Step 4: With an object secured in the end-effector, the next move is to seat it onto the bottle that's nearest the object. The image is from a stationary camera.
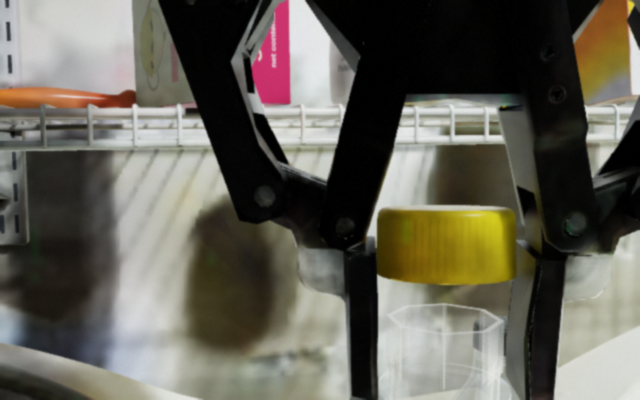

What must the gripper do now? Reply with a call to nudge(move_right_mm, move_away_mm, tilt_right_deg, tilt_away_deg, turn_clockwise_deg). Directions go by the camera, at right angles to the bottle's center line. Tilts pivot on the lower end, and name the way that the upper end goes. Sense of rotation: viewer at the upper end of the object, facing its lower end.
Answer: nudge(0.0, -0.8, 1, -3, 0)

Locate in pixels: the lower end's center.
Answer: (444, 274)

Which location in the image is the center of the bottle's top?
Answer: (444, 317)

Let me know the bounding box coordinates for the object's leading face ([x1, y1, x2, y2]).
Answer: [376, 265, 515, 285]

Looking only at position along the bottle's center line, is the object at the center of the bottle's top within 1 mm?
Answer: No

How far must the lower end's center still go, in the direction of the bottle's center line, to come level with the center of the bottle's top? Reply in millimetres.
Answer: 11.1 mm

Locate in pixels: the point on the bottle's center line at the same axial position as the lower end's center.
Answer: (444, 274)

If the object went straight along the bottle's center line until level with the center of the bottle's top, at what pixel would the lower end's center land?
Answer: (444, 316)

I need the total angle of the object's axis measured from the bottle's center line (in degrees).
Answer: 3 deg
